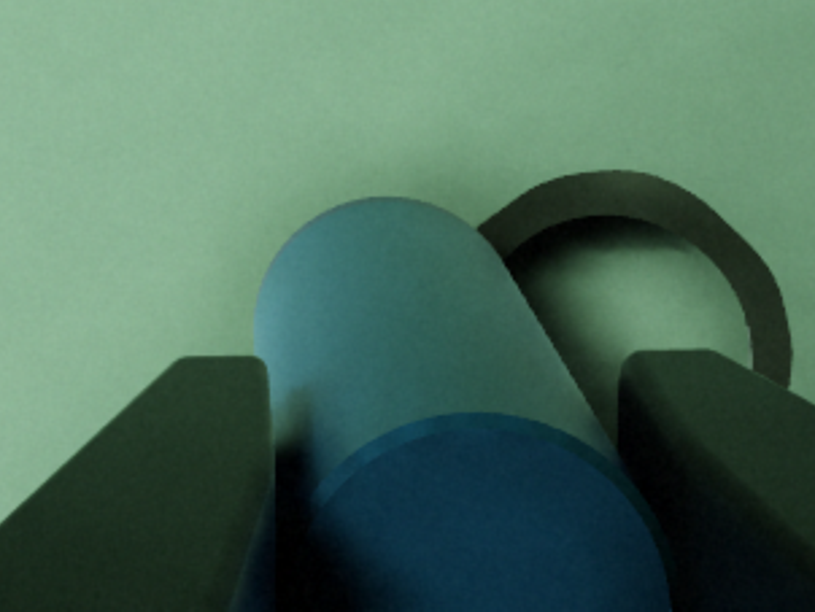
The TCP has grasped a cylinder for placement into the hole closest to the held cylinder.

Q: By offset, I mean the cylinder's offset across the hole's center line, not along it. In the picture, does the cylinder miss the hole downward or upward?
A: It misses upward in the picture.

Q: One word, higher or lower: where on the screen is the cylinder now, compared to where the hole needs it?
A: higher

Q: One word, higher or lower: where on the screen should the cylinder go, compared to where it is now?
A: lower

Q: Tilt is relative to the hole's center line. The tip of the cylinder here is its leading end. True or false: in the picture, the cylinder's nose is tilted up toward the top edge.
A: True

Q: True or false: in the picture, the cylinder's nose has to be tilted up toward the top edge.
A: False

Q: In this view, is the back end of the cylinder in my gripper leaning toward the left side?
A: No

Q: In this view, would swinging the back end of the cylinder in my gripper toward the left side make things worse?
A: No

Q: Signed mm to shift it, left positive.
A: -13.0 mm

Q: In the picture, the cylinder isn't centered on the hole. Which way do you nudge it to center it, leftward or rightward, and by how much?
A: Rightward, 13.0 mm

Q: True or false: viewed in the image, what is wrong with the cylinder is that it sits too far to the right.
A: False
